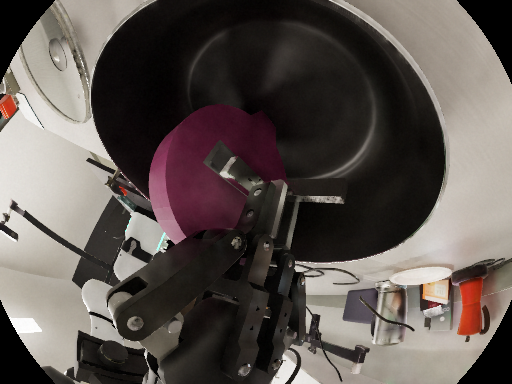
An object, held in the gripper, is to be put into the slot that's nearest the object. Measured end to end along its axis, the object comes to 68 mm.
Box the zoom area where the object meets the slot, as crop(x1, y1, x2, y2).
crop(200, 100, 390, 290)
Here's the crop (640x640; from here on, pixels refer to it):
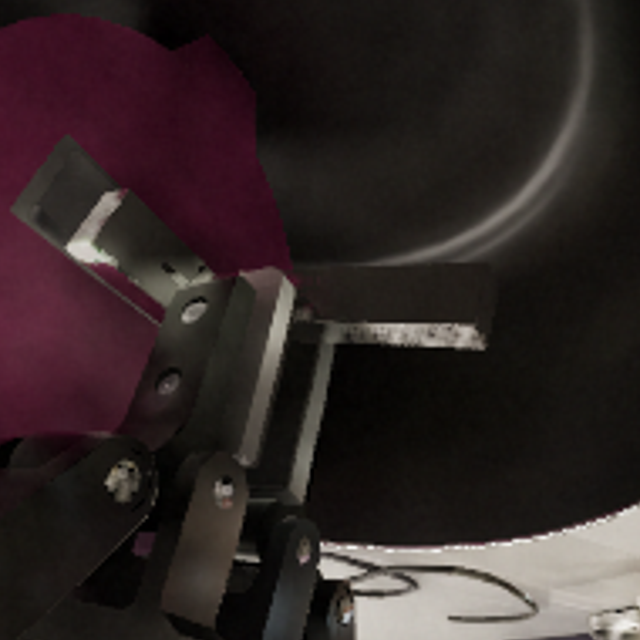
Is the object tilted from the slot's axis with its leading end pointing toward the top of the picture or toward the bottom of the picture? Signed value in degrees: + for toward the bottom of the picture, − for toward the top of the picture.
-5
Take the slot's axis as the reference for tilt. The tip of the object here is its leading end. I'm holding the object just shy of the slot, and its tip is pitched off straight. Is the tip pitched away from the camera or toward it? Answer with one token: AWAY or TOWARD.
AWAY
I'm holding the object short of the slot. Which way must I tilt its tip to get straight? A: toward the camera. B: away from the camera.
A
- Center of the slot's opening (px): (149, 271)
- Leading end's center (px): (171, 301)
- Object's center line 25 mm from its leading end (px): (264, 297)
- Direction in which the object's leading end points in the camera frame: [-0.71, 0.02, 0.70]
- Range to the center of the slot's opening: 14.2 cm
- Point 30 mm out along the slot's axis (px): (262, 245)
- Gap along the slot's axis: 4.7 mm
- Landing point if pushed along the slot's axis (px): (156, 304)
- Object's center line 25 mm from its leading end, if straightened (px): (268, 284)
